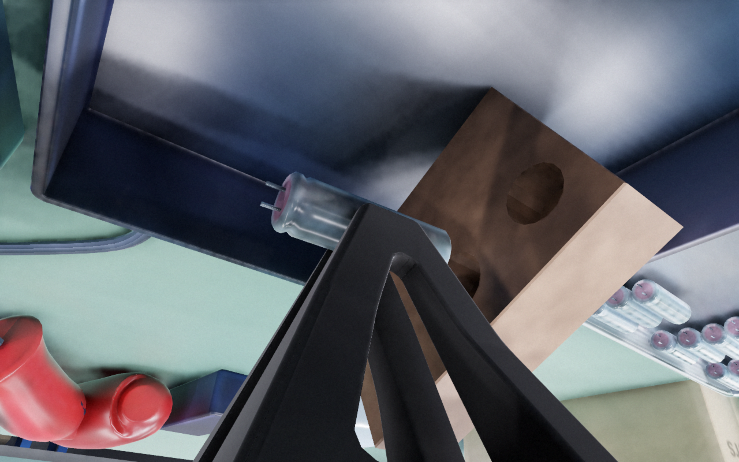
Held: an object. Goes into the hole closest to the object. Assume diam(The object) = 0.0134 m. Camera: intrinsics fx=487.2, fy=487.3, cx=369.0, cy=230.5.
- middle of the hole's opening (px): [456, 281]
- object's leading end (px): [435, 256]
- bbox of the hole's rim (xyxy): [434, 252, 480, 311]
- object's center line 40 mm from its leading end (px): [284, 200]
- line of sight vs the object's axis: 58°
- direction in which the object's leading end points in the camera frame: [0.86, 0.32, 0.40]
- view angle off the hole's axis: 49°
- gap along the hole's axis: 17 mm
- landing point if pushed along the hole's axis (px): [481, 277]
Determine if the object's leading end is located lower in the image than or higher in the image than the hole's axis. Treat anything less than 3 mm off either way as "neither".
higher
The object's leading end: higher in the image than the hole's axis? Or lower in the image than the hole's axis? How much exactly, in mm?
higher, 4 mm
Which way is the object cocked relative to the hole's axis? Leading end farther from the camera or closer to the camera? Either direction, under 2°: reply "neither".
closer
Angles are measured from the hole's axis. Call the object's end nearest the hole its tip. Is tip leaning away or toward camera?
toward
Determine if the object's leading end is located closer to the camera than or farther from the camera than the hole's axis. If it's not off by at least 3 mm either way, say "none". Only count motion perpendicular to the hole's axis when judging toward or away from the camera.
closer
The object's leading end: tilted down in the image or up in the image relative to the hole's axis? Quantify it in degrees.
up, 4°
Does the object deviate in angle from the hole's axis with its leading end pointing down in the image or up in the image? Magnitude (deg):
up, 4°
